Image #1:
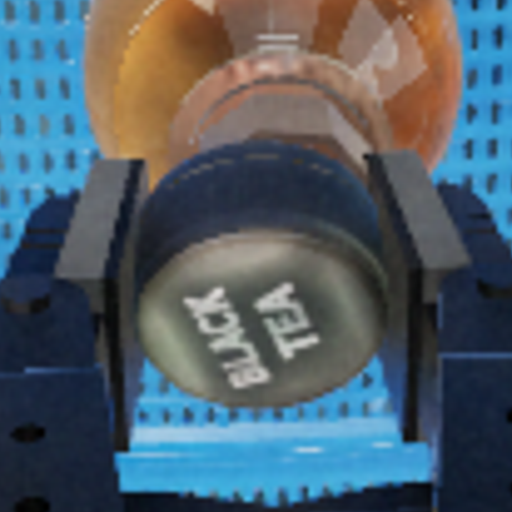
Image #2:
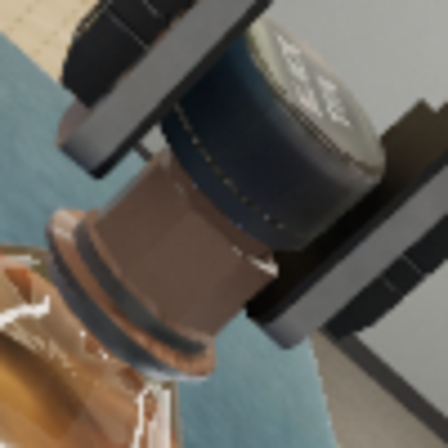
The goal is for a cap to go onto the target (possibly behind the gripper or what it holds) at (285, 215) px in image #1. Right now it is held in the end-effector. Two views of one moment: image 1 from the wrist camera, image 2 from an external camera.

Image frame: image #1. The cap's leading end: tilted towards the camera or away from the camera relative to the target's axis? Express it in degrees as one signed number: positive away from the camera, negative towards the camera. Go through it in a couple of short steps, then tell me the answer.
If it were straight, the cap would be seen about 28° from end-on
It's seen about 39° from end-on
Its tail end leans 39 - 28 = 11° away from the camera, so its leading end points towards the camera
Answer: -11
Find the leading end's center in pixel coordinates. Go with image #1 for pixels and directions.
(258, 239)
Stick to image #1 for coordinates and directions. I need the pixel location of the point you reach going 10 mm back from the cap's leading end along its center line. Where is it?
(260, 292)
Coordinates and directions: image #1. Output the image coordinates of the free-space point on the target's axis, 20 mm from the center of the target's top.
(292, 296)
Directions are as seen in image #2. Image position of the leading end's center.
(232, 165)
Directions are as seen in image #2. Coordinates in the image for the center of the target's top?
(221, 209)
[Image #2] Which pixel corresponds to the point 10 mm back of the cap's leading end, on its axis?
(284, 119)
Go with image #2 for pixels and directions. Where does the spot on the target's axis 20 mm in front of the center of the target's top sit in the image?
(323, 111)
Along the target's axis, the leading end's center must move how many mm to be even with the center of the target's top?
5.8 mm
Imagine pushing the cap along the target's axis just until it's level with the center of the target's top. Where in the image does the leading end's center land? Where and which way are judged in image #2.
(203, 193)
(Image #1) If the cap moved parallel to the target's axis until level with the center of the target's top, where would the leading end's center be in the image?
(257, 218)
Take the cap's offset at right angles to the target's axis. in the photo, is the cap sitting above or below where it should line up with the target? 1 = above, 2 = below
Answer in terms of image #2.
1
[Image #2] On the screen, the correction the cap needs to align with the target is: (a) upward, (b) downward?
(b) downward
